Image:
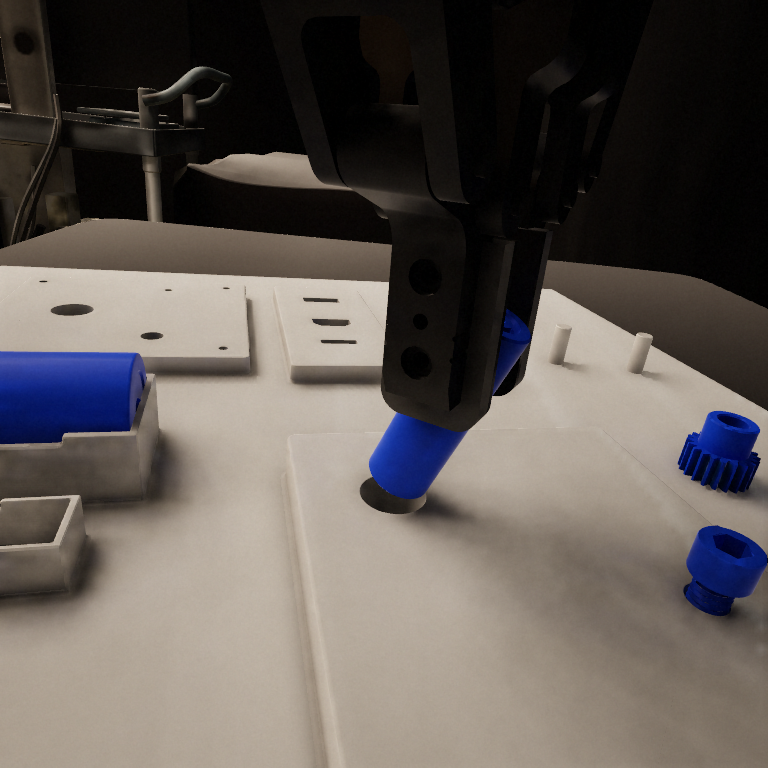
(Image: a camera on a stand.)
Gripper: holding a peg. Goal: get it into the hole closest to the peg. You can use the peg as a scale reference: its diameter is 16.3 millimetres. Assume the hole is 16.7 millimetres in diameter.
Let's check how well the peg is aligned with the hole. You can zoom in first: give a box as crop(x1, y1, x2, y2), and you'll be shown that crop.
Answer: crop(330, 380, 500, 550)
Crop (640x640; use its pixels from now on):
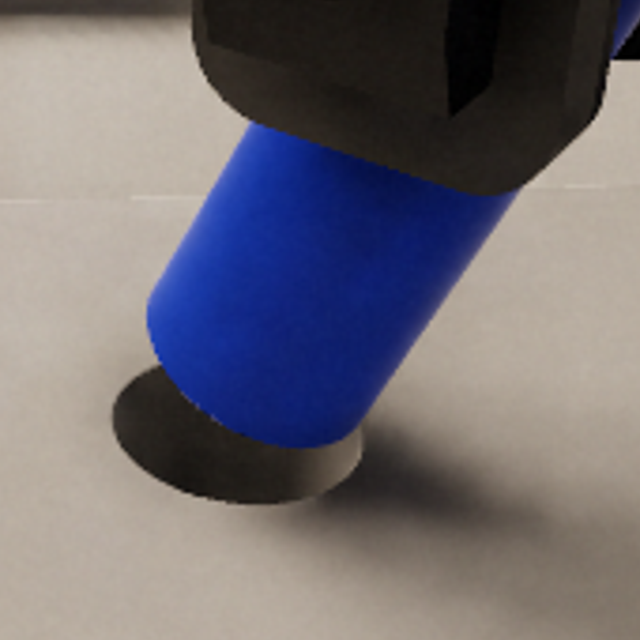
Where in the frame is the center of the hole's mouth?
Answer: [237, 425]
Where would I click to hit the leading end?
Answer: [255, 355]
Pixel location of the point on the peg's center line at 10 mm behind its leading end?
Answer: [321, 252]
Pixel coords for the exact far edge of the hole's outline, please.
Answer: [247, 356]
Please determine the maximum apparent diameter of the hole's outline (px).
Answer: 248 px
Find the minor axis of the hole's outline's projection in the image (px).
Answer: 143 px
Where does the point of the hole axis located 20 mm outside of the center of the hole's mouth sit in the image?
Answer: [272, 165]
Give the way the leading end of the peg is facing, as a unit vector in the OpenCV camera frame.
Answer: [-0.41, 0.75, 0.53]
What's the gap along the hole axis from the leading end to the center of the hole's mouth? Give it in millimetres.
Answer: 5.7 mm
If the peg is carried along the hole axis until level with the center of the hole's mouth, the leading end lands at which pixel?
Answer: [246, 426]
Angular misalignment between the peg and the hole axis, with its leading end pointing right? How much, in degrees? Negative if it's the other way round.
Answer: -19.2
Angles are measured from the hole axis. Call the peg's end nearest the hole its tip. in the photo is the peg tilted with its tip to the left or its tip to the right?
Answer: left
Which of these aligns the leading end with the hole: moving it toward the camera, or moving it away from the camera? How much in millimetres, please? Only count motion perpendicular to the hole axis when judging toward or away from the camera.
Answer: 0.0 mm
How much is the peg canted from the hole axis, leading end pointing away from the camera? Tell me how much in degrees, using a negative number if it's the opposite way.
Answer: 8.7
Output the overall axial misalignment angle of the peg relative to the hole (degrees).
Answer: 21.0°
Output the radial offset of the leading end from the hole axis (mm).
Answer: 0.6 mm
